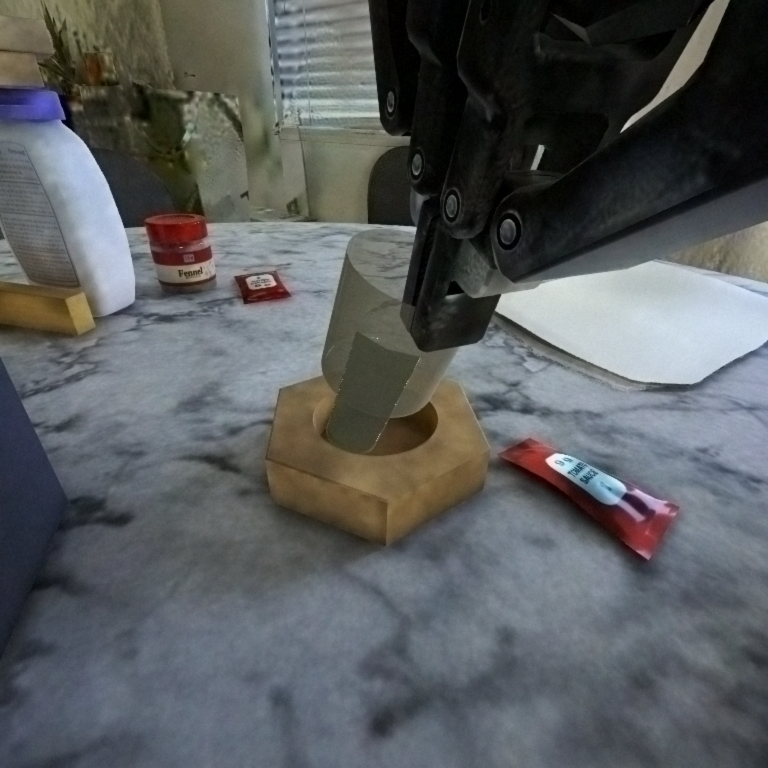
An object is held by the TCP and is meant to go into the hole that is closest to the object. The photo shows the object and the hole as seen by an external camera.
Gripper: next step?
Swing the object's rear end 15° to the left and 13° further from the camera, pivoting on its leading end. Then slide it straight in.
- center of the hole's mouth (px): (375, 414)
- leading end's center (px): (377, 375)
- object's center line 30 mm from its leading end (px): (401, 312)
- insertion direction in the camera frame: [-0.02, 0.86, 0.52]
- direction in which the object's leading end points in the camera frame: [-0.29, 0.69, 0.66]
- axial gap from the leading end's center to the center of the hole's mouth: 18.3 mm
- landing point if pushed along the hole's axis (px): (376, 415)
